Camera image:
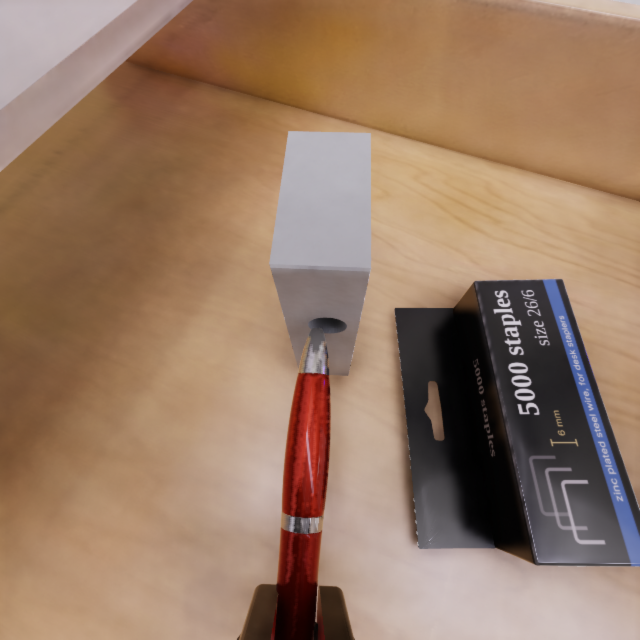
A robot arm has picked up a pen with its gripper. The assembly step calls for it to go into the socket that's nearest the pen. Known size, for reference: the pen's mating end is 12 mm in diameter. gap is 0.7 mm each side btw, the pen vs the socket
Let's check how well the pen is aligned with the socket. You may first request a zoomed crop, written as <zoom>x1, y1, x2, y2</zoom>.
<zoom>220, 240, 430, 450</zoom>
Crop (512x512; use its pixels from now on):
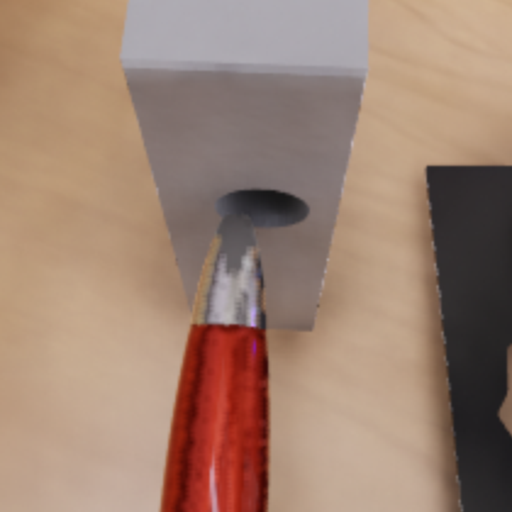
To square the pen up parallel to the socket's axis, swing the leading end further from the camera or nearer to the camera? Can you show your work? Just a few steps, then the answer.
If it were straight, the pen would be seen about 67° from end-on
It's seen about 74° from end-on
Its tail end leans 74 - 67 = 7° further from the camera, so its leading end points nearer to the camera
So: further
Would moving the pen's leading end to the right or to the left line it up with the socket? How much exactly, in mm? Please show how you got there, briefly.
Leading end at [237, 216], socket at [262, 209]
Gap along the axis ≈ 2.7 mm
Pushed straight in, it lands at [238, 197]
Its miss has a component of 24.4 px to the left
Scale that way ≈ 7.37 px/mm
Offset = 24.4 / 7.37 = 3.3 mm
So: right, 3.3 mm
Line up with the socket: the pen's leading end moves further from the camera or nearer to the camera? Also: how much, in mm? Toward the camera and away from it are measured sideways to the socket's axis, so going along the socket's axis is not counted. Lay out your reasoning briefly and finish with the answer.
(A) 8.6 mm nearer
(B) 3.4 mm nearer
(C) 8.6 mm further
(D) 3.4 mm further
Leading end at [237, 216], socket at [262, 209]
Gap along the axis ≈ 2.7 mm
Pushed straight in, it lands at [238, 197]
Its miss has a component of 10.1 px nearer to the camera
Scale that way ≈ 2.97 px/mm
Offset = 10.1 / 2.97 = 3.4 mm
So: D
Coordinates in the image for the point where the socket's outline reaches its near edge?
[264, 189]
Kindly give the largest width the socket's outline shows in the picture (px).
95 px
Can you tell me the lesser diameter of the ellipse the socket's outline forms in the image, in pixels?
39 px
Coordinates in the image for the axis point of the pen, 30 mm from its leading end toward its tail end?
[218, 453]
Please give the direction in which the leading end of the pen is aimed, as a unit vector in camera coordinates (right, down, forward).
[0.07, -0.95, 0.30]
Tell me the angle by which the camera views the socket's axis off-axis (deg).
67 degrees
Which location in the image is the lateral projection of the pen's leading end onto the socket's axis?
[261, 227]
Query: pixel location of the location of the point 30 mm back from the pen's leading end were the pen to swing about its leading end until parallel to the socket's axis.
[220, 451]
